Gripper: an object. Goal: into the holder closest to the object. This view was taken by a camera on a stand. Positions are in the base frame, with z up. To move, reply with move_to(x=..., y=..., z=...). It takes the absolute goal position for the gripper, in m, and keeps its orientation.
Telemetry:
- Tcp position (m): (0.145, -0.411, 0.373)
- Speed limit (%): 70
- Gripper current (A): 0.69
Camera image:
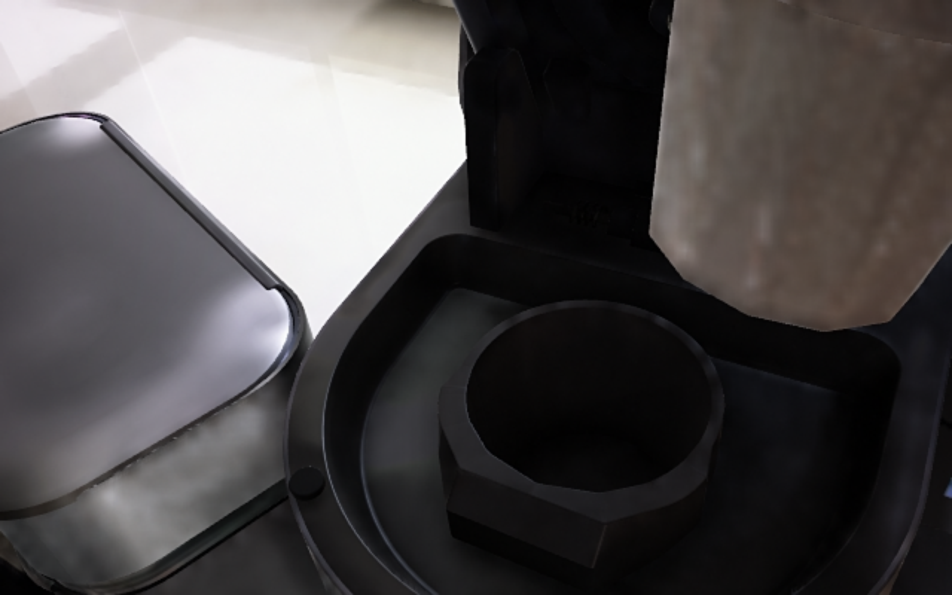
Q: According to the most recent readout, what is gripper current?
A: 0.69 A

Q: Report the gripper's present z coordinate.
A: 0.373 m
